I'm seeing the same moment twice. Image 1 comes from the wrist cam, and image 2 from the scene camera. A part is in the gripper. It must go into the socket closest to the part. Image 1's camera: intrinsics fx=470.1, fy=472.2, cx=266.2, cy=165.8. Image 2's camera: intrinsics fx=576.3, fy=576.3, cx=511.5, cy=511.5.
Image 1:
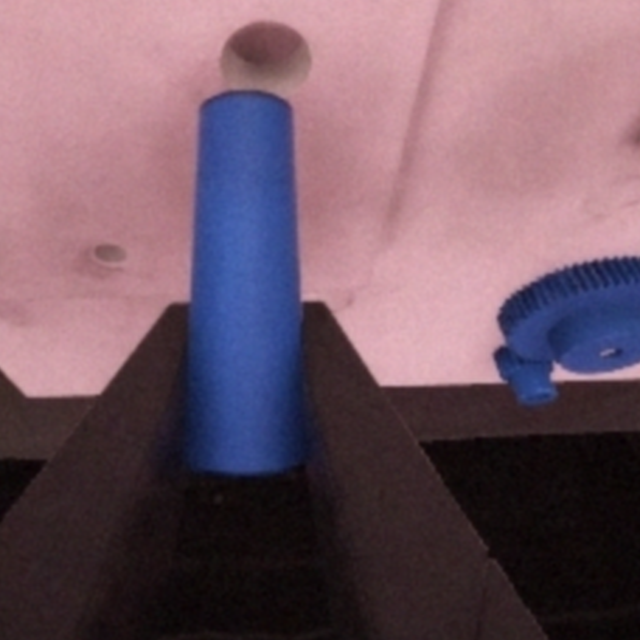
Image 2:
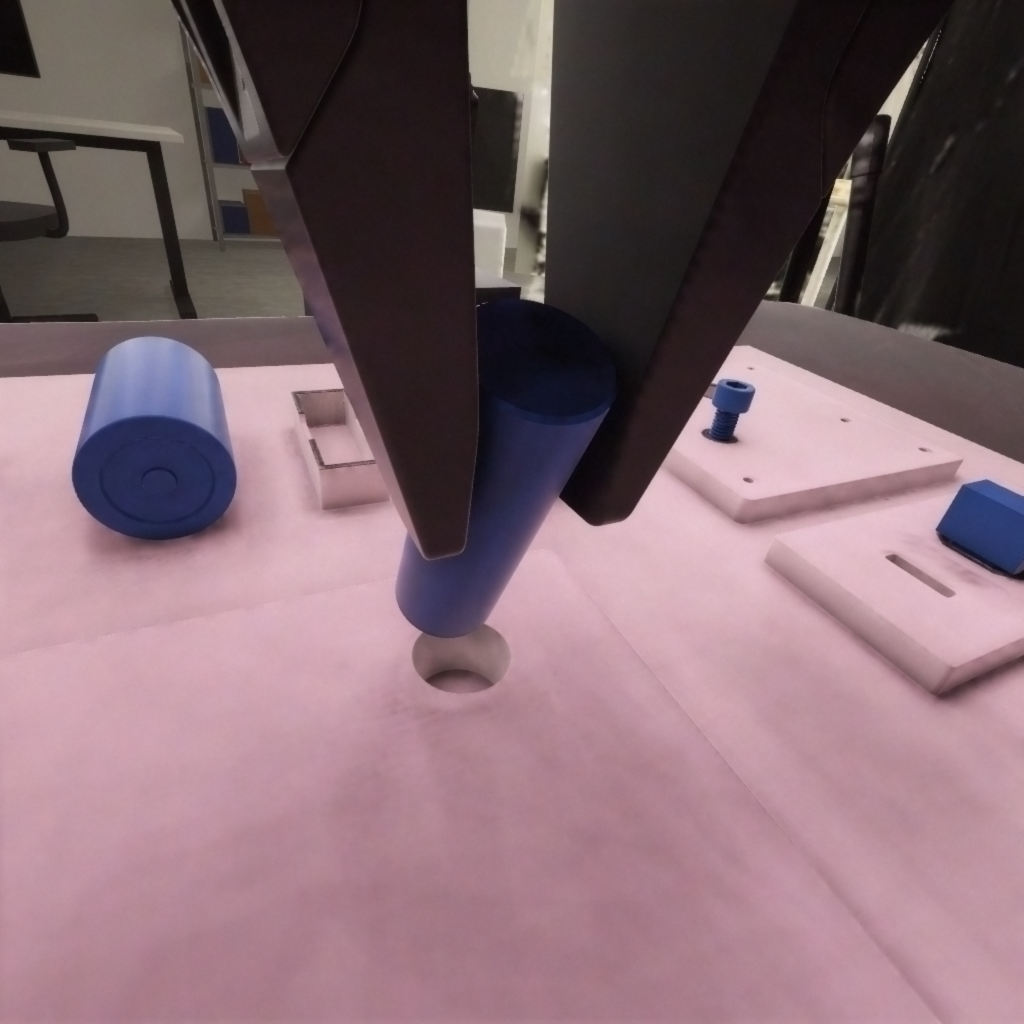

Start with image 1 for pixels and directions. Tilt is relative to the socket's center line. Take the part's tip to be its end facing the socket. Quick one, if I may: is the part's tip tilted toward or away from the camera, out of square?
Toward

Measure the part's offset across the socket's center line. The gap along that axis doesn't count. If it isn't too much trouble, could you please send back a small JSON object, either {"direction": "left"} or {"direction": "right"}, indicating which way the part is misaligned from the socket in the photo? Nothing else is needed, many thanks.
{"direction": "left"}

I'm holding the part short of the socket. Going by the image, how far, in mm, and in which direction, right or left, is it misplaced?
4 mm, left
